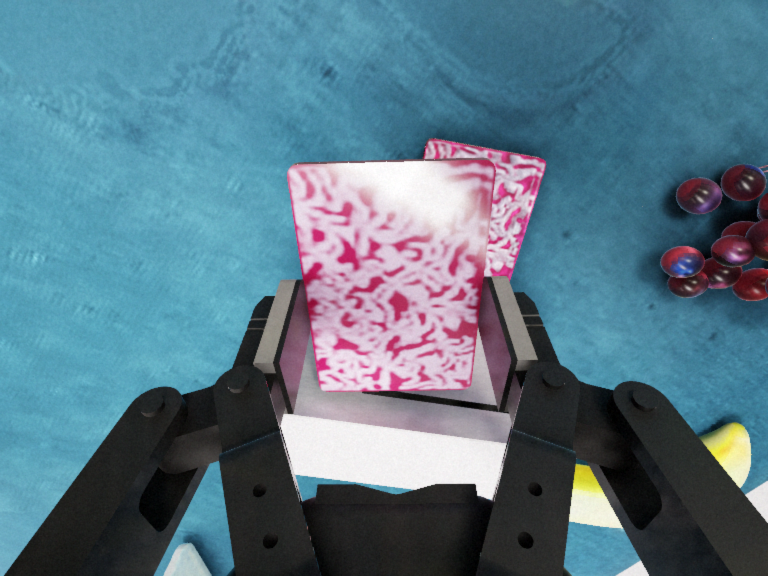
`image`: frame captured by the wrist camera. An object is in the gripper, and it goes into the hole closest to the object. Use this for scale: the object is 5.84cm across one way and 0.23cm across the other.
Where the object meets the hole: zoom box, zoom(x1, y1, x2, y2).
zoom(180, 80, 590, 490)
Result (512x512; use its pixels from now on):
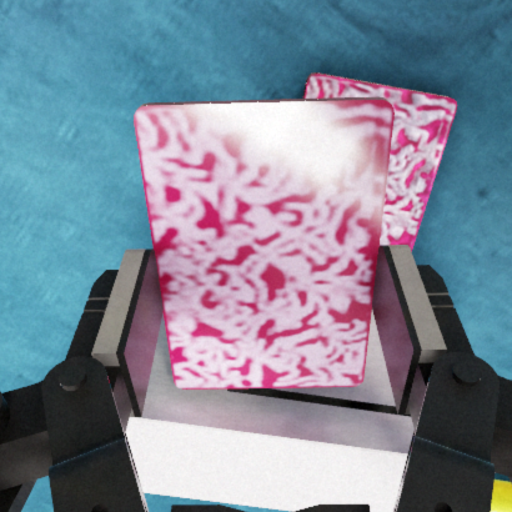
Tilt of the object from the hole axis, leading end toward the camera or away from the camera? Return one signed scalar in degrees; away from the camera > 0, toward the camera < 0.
11
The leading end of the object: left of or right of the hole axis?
Left
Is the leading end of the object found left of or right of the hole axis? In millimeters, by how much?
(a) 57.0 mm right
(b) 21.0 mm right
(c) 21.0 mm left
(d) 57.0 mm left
c
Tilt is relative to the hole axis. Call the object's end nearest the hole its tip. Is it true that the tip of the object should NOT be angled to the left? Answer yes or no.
no
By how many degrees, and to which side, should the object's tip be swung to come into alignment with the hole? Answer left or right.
9 degrees, left
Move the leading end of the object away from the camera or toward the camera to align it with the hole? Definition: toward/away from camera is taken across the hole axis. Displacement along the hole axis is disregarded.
Away
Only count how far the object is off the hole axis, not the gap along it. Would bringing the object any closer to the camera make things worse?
Yes
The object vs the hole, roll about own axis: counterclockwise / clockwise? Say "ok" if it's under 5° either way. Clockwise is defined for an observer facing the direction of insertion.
ok
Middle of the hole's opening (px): (332, 401)
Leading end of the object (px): (268, 385)
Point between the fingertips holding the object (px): (266, 278)
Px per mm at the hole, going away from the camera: 1.8
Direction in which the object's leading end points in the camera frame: [0.03, 0.84, 0.54]
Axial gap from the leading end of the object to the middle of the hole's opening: 8.4 mm
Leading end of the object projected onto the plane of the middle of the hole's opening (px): (263, 406)
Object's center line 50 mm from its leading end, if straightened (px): (300, 238)
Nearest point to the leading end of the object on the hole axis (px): (337, 381)
